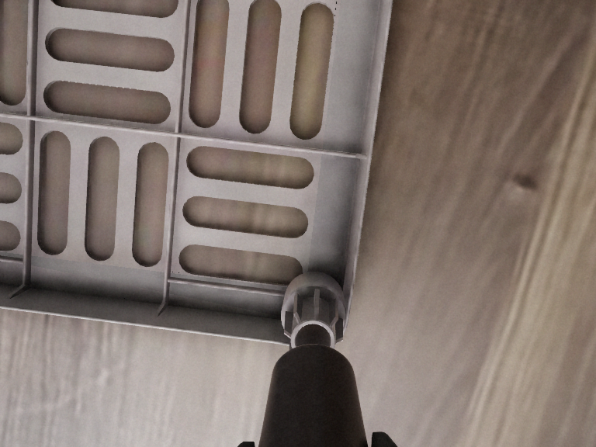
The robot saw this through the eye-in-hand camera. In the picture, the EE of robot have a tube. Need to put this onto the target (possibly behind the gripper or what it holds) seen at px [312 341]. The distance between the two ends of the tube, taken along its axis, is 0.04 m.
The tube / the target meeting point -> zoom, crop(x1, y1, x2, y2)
crop(200, 247, 400, 447)
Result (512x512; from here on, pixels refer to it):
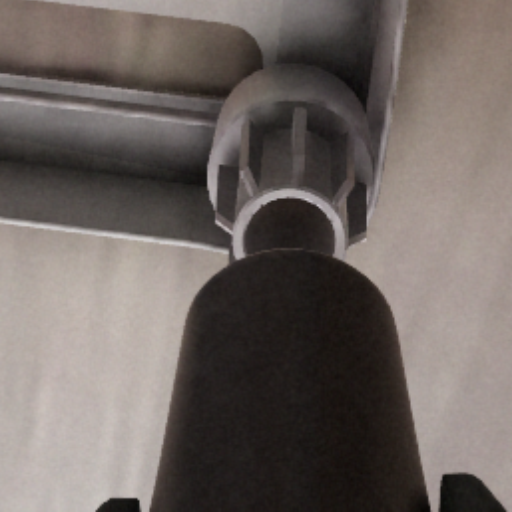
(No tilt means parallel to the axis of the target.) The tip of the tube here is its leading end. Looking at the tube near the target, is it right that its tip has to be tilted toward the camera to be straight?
No
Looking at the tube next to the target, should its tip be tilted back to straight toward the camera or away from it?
Its tip should be tilted back away from the camera.
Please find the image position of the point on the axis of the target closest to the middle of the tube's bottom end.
[287, 311]
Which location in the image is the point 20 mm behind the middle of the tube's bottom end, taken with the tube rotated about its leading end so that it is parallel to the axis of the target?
[288, 434]
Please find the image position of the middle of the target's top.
[289, 241]
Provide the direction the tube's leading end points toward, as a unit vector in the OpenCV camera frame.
[0.03, -0.36, 0.93]
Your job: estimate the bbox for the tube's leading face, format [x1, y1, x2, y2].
[185, 242, 395, 412]
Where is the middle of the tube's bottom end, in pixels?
[290, 329]
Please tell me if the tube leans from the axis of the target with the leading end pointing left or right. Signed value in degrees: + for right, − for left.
-1
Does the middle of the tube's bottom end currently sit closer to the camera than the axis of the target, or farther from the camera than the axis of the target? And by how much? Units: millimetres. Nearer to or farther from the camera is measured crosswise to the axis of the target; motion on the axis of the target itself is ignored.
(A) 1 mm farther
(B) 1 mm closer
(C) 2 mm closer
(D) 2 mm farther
D
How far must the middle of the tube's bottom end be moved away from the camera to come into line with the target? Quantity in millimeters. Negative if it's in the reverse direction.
-2
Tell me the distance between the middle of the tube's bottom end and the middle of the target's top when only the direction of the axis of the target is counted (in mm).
19 mm
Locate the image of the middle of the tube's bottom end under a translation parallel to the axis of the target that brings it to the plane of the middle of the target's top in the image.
[291, 257]
